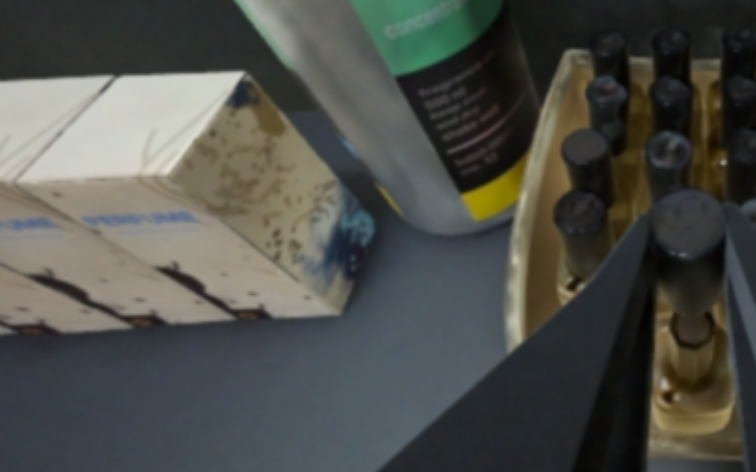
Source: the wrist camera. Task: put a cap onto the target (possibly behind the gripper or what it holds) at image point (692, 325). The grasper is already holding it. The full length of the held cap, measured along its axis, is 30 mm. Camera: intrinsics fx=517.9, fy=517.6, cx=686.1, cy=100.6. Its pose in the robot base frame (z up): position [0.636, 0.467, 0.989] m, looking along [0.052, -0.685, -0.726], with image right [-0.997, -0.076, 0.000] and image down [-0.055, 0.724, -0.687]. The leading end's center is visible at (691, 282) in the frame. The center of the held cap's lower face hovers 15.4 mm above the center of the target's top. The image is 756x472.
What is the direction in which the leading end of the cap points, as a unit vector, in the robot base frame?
[-0.03, -0.03, -1.00]
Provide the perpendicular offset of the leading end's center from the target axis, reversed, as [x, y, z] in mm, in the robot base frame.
[-0.7, 4.3, 0.0]
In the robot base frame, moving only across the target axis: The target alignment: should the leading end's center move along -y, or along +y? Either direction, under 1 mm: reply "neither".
+y
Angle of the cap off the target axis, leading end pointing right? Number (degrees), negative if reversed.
+2
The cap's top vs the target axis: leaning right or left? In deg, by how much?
Left, 2 degrees
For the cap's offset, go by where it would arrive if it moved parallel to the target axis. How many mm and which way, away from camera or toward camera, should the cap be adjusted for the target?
4 mm toward the camera.
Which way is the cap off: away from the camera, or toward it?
away
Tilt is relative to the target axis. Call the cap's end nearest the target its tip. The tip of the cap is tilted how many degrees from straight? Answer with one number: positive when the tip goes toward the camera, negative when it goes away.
-2°
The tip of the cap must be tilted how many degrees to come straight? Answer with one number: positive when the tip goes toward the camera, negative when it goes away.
+2°
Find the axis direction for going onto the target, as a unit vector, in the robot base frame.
[0.00, 0.00, -1.00]
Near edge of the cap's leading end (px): (690, 316)
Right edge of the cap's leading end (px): (725, 282)
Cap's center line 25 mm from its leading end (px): (688, 231)
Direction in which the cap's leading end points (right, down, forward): [0.03, 0.67, 0.74]
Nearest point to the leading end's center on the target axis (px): (693, 300)
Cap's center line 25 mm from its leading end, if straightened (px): (692, 228)
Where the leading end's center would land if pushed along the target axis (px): (691, 308)
